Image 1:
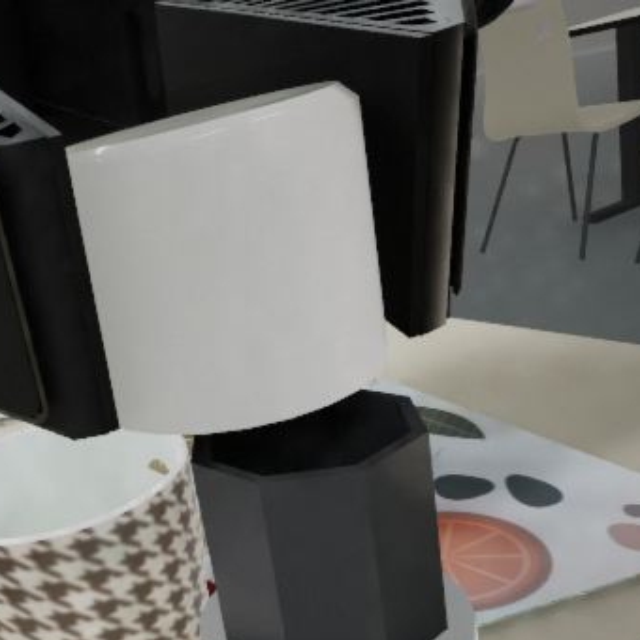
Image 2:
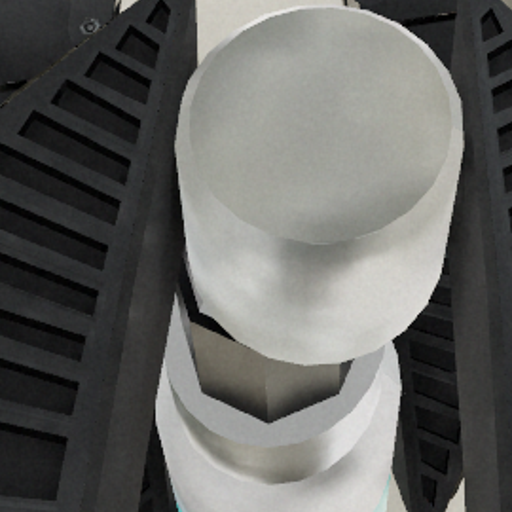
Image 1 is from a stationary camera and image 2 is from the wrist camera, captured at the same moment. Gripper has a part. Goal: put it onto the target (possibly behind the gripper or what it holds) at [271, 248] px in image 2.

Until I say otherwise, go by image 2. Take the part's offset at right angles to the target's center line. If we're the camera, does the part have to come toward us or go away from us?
away from us
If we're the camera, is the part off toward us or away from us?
toward us
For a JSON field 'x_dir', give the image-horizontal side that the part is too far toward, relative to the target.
right
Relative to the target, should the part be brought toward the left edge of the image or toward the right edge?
It should be brought toward the left edge.
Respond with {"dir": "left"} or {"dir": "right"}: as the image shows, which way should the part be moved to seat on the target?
{"dir": "left"}
